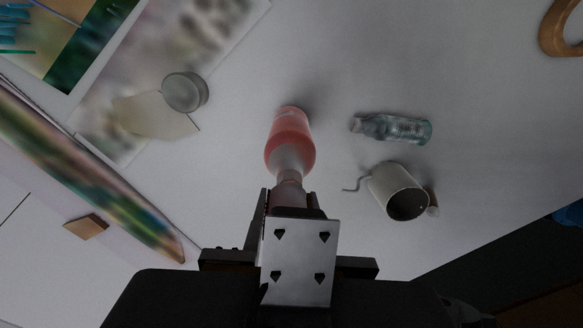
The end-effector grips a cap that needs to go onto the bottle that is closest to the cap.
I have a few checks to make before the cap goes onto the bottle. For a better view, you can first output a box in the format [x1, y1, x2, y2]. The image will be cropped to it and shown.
[250, 160, 350, 260]
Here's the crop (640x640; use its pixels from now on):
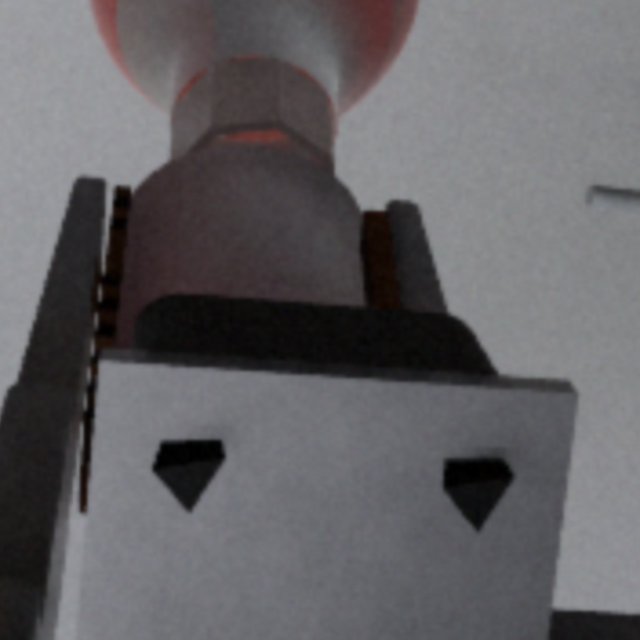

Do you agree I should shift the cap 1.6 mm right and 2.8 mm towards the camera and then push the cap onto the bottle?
Not yet. That move goes the wrong way. Tilt the cap's tail end 8 degrees towards the camera, pivoting on its leading end. Move the cap 1.6 mm right and 2.8 mm away from the camera. Then slide it straight on.
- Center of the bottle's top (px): (253, 193)
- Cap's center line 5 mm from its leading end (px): (241, 269)
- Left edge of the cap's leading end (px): (117, 242)
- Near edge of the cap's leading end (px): (241, 144)
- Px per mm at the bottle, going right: 7.2
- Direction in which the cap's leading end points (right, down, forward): [-0.01, -0.56, 0.83]
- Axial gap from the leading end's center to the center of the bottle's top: 15.3 mm
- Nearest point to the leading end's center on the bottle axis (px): (254, 260)
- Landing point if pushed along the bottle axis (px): (242, 176)
